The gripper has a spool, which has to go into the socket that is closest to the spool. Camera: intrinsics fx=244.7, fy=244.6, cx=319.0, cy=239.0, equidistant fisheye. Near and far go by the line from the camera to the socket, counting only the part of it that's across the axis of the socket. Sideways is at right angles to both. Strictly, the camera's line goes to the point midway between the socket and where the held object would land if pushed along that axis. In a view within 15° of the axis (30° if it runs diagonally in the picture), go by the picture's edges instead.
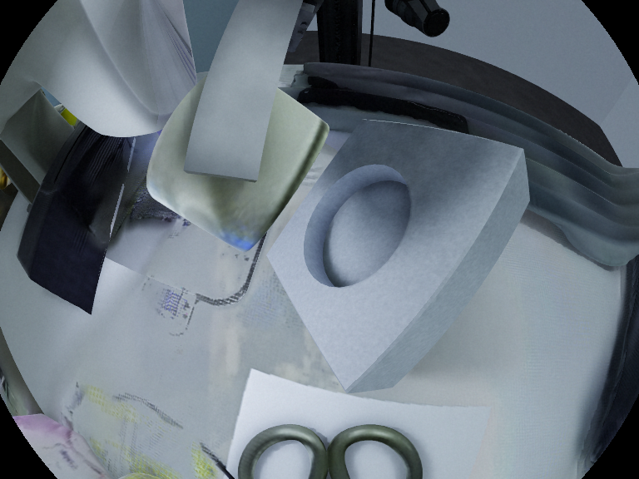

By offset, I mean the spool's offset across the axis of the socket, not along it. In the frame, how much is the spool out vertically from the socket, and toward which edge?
3 mm, toward the bottom edge
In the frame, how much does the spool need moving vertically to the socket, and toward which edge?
3 mm, toward the top edge
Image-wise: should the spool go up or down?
Up
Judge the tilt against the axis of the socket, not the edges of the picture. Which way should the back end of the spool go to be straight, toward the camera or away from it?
Toward the camera, by 15°.
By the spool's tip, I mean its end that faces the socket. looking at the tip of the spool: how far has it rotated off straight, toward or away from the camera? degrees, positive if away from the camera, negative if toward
-15°
